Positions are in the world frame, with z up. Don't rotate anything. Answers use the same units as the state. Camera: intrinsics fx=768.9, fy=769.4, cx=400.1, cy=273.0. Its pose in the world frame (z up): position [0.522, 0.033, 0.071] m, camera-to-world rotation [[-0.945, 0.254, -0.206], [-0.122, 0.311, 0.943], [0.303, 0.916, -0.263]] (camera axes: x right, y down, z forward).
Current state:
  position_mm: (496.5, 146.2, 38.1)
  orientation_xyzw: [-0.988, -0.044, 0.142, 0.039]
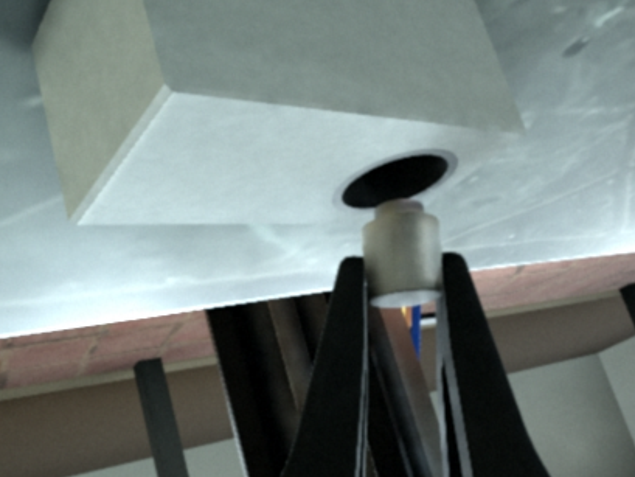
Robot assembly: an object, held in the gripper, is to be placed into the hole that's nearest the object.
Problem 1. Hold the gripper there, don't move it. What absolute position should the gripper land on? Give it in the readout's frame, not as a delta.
(496.5, 146.2, 38.1)
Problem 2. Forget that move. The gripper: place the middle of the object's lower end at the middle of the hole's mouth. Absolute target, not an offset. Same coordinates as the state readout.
(497.3, 139.8, 36.8)
